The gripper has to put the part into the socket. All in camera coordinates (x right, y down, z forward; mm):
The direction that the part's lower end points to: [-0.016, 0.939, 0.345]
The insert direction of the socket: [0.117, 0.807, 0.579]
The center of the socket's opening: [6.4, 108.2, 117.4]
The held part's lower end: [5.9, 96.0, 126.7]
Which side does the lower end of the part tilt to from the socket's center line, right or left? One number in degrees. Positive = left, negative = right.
7

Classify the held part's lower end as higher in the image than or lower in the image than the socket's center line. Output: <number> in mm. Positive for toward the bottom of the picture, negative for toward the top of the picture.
-14.6

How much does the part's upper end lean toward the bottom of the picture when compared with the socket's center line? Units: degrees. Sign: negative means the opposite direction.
-16

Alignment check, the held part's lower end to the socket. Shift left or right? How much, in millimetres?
0.0 mm
